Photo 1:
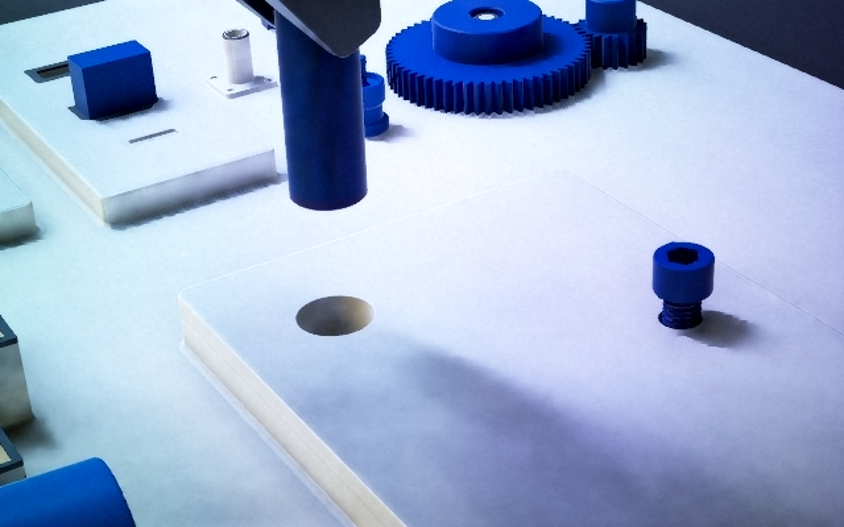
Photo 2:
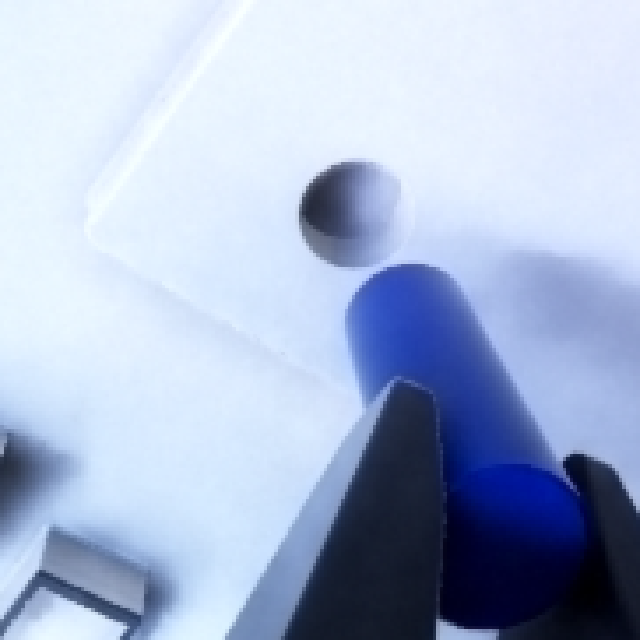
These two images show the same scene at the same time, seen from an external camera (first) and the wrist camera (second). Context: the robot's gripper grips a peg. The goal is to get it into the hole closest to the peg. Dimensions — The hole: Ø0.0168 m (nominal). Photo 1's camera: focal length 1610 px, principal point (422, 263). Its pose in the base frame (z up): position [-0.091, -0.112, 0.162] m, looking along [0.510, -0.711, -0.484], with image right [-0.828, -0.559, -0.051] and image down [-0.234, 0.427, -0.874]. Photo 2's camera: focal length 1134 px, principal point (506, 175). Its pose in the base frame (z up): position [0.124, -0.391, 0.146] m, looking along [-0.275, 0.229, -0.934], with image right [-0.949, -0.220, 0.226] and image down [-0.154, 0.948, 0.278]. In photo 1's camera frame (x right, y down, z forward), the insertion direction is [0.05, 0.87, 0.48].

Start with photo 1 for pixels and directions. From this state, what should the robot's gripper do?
Move the peg 0.8 mm left and 4.8 mm to the far side. Then push it straight in.
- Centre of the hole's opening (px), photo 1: (335, 315)
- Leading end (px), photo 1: (328, 194)
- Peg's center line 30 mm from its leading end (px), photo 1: (318, 55)
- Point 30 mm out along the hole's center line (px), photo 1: (324, 189)
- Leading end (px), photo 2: (407, 322)
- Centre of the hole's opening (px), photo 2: (357, 215)
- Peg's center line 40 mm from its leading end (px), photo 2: (477, 495)
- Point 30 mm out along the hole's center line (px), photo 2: (382, 290)
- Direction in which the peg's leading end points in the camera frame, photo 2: [-0.24, -0.27, 0.93]
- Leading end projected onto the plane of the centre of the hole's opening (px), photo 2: (377, 238)
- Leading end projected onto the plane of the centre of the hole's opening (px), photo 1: (340, 326)
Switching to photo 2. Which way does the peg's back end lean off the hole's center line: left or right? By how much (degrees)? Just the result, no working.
Right, 1°
